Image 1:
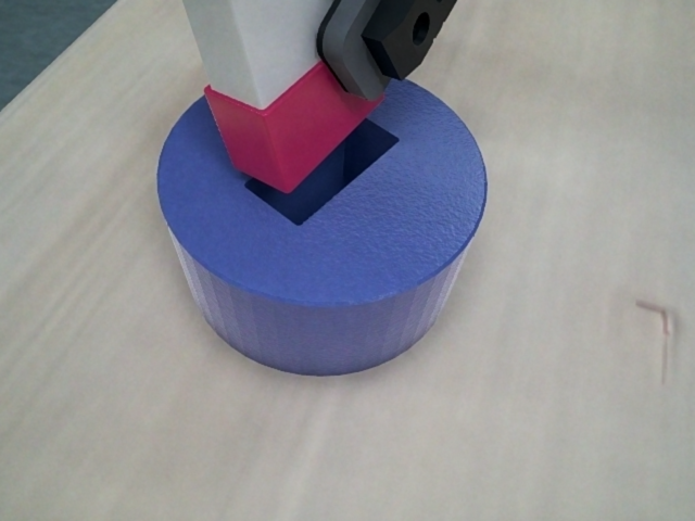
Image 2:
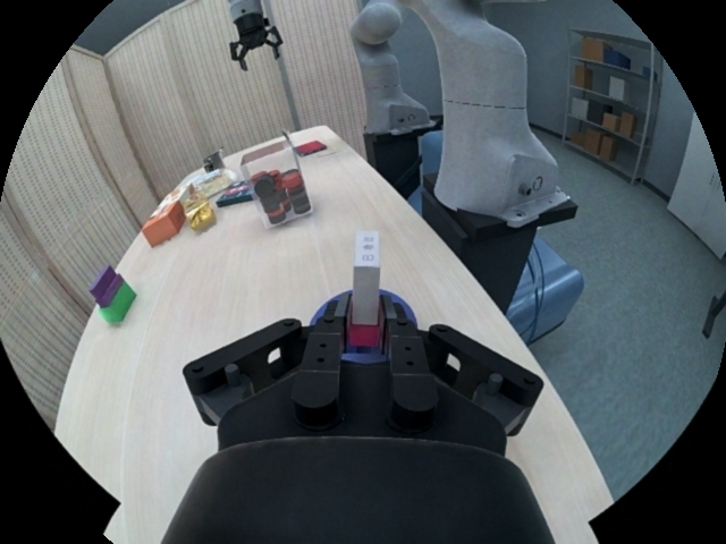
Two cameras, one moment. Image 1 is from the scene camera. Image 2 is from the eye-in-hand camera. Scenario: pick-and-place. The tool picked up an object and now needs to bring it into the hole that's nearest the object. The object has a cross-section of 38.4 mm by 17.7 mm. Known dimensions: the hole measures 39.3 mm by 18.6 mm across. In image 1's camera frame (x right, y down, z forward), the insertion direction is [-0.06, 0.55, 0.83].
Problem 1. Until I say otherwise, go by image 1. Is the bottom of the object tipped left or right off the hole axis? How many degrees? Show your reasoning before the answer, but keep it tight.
Bottom at (311, 131)
30 mm back along its center line: (285, 15)
If it were straight, that would be at (311, 18)
The difference has a component of 26.8 px left
At about 5.04 px/mm, that's 26.8 / 5.04 = 5.3 mm
Its top leans asin(5.3 / 30) = 10° that way, so its bottom points right
Answer: right, 10 deg
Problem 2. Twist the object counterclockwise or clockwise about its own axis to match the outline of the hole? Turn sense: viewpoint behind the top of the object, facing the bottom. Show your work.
Across its bottom, its midline runs from (259, 181) to (357, 87)
Matched to the hole, that would run from (255, 178) to (361, 89)
So it's rolled about 4° counterclockwise
Answer: clockwise
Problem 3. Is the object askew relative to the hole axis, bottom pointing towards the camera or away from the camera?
towards
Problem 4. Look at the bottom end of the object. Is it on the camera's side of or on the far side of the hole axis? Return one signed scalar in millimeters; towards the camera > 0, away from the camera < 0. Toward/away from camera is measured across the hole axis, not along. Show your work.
Image 1: bottom at (311, 131), hole at (325, 161)
Image 2: bottom at (364, 323), hole at (360, 329)
Let g be the gap along the axis, d the offset away from image 1's camera, and s the offset to the right in image 1
s ≈ -3.5 mm
In image 1 it looks 7.0 mm out along the axis: 0.69 g + 0.72 d + 0.01 s = 7.0
In image 2 it looks 3.4 mm out along the axis: 0.56 g - 0.77 d - 0.3 s = 3.4
Solving: g = 7.6 mm, d = 2.5 mm
Answer: -2.5
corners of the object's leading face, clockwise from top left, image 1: (232, 167), (331, 78), (386, 97), (288, 195)
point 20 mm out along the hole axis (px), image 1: (327, 98)
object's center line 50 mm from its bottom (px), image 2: (366, 268)
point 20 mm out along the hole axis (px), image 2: (355, 313)
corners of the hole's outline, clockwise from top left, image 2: (351, 308), (374, 307), (371, 353), (344, 353)
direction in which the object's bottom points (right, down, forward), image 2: [-0.02, 0.76, 0.65]
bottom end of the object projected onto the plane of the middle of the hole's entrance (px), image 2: (366, 329)
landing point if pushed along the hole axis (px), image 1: (311, 153)
